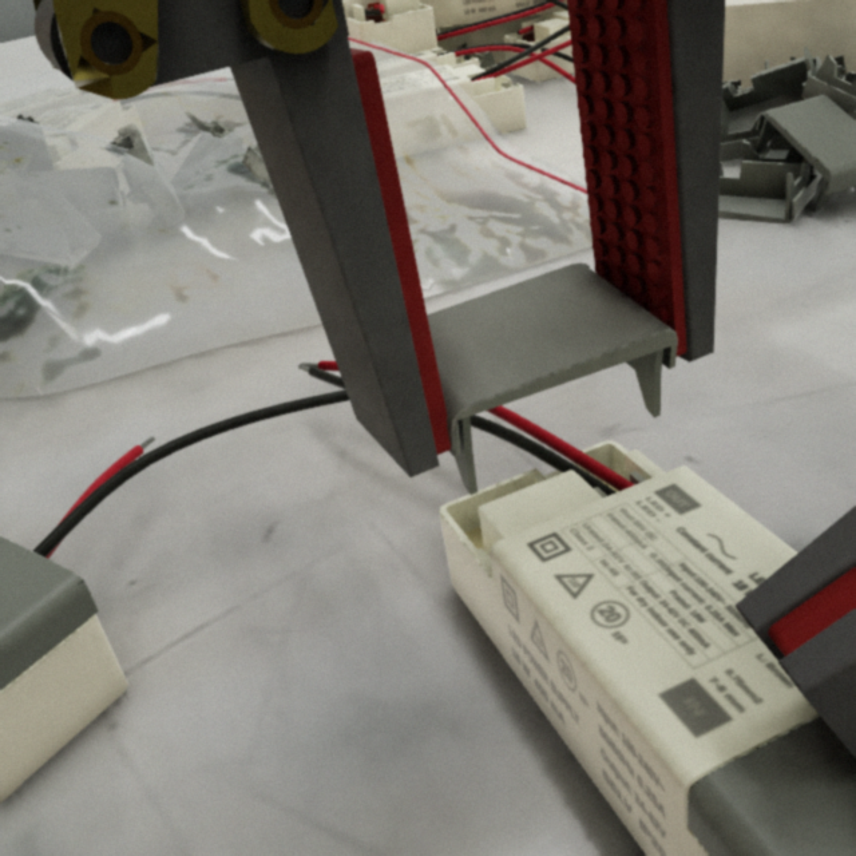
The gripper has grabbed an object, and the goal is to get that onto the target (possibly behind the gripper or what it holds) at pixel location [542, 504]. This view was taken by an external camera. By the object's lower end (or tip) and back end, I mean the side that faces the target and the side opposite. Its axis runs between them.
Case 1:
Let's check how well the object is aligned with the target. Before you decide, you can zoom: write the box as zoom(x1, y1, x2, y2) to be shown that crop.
zoom(380, 240, 720, 580)
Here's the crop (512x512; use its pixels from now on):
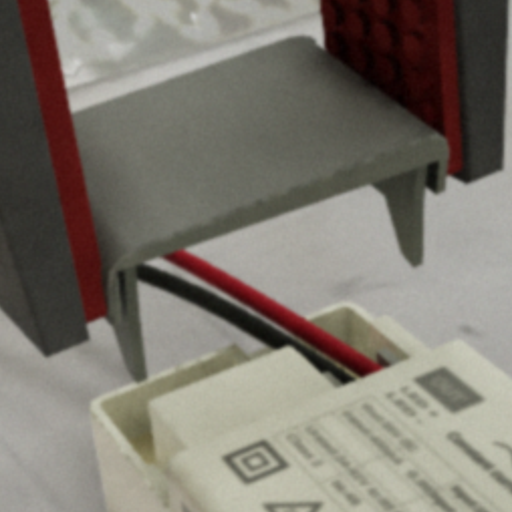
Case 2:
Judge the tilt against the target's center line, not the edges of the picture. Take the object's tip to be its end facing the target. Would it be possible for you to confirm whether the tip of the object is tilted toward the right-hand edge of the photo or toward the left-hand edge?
It is tilted toward the left-hand edge.
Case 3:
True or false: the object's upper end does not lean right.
false
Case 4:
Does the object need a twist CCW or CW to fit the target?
It needs a 2° twist CW.
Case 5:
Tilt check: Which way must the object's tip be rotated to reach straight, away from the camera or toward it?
The tip must be rotated 7° toward the camera.
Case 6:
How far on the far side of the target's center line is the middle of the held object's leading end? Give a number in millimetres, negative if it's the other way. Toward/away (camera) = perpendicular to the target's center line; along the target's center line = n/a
0.4
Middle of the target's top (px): (244, 398)
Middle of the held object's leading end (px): (230, 266)
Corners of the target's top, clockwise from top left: (143, 400), (290, 342), (348, 395), (194, 459)
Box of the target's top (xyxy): [143, 342, 348, 459]
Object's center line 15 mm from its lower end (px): (227, 155)
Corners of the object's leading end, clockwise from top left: (43, 269), (309, 167), (422, 264), (136, 383)
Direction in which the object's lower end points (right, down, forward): [0.09, 0.77, 0.64]
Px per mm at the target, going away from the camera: 5.3
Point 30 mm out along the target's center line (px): (221, 175)
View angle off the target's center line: 52°
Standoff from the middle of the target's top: 18.2 mm
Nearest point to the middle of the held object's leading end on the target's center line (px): (231, 268)
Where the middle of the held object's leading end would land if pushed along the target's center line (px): (243, 395)
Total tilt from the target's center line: 8°
